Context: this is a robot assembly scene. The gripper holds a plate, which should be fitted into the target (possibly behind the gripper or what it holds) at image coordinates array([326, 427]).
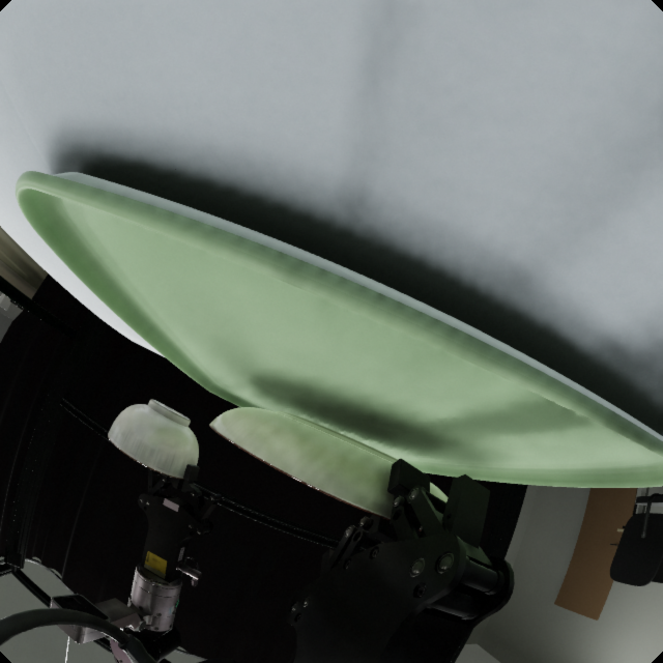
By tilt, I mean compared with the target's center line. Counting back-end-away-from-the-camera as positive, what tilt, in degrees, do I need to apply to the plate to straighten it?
2 degrees
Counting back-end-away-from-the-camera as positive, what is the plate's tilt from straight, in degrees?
-2 degrees
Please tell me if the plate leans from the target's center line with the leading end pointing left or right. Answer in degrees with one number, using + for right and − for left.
4
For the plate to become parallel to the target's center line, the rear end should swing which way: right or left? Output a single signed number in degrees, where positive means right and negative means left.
4
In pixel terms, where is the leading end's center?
(348, 446)
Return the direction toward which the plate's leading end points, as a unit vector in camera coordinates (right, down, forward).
[0.43, -0.82, 0.38]
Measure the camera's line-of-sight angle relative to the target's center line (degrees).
85
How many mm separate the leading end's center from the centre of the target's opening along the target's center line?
7.2 mm
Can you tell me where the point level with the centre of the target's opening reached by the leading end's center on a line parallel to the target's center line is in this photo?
(352, 437)
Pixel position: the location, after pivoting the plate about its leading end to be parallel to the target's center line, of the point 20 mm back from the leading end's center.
(338, 473)
